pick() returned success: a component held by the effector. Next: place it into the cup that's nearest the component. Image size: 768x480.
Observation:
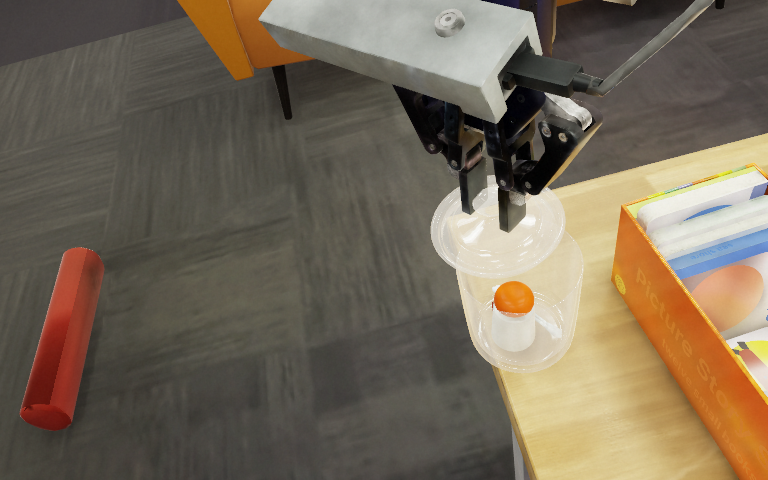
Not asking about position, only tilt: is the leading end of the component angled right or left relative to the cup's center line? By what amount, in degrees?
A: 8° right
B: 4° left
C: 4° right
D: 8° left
C
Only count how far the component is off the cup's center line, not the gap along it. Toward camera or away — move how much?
16 mm toward the camera.
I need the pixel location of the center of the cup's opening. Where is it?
(518, 262)
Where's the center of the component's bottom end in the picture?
(497, 231)
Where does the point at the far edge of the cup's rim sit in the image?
(515, 217)
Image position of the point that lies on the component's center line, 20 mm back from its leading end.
(494, 213)
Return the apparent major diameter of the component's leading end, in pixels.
119 px
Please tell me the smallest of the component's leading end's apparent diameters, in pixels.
89 px
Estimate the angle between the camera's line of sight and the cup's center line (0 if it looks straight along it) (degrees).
38°
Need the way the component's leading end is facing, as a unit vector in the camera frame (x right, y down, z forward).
[0.24, 0.63, 0.74]
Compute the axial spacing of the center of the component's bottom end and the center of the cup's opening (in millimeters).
16 mm
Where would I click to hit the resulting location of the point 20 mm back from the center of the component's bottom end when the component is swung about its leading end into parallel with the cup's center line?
(496, 213)
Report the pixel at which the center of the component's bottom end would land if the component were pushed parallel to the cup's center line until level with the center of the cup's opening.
(498, 245)
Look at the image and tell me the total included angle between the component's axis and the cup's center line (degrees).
4°
